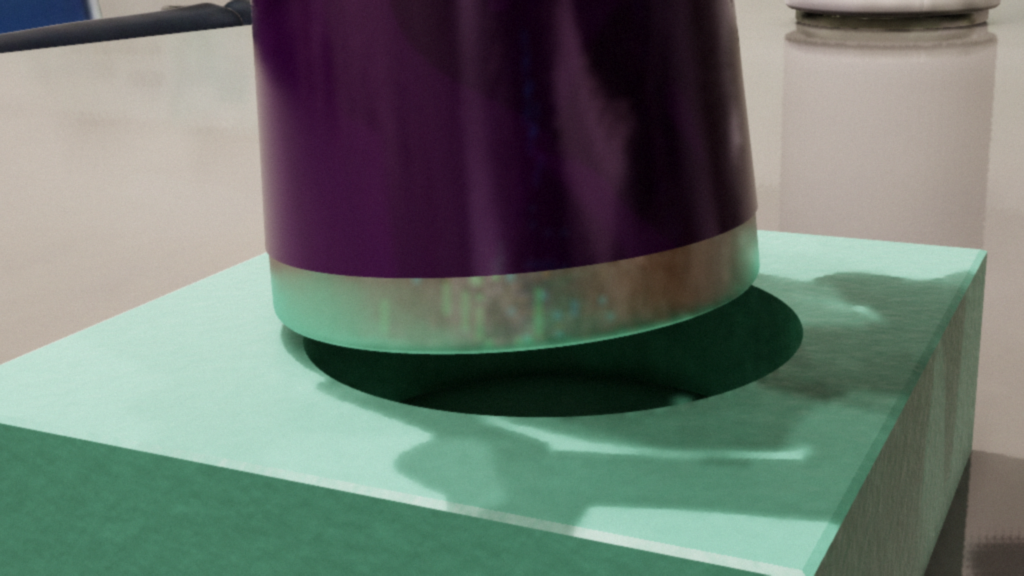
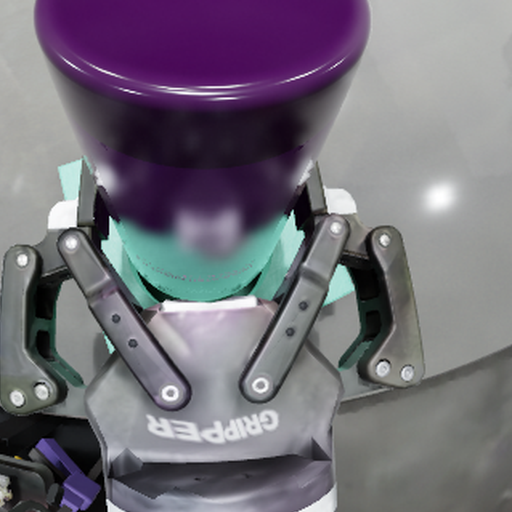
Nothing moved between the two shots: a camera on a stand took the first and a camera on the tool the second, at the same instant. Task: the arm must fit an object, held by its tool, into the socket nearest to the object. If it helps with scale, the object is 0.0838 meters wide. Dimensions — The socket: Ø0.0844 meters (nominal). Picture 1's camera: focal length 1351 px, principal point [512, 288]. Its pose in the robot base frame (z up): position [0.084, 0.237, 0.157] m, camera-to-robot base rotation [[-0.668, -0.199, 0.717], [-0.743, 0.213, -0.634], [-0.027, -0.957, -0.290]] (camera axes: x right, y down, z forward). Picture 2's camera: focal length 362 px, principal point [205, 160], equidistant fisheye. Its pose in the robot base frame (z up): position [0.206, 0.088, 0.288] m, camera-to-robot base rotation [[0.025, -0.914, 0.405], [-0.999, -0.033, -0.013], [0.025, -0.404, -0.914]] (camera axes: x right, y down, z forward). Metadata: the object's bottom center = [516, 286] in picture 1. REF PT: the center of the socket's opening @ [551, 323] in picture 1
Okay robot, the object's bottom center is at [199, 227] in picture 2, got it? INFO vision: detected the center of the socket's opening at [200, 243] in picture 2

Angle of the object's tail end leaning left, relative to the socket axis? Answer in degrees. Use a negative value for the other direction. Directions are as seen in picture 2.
0
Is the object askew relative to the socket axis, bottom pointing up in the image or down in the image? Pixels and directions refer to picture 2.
Down
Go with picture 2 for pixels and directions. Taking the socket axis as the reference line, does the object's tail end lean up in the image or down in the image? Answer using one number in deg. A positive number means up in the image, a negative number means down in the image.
5
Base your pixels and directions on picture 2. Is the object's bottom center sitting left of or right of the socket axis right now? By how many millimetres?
1 mm left
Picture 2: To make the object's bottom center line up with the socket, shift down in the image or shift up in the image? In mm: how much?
8 mm down
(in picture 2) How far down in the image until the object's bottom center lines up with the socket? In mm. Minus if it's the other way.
8
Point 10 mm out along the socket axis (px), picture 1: [550, 266]
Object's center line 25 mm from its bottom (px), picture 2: [199, 212]
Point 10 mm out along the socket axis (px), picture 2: [200, 239]
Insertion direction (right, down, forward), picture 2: [-0.02, 0.40, 0.91]
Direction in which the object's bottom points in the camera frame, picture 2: [-0.02, 0.48, 0.88]
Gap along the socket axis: 5 mm
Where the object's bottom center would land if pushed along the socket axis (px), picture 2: [199, 229]
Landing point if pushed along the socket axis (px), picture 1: [517, 314]
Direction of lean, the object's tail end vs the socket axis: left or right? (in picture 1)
Left
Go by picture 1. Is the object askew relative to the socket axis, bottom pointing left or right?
Right
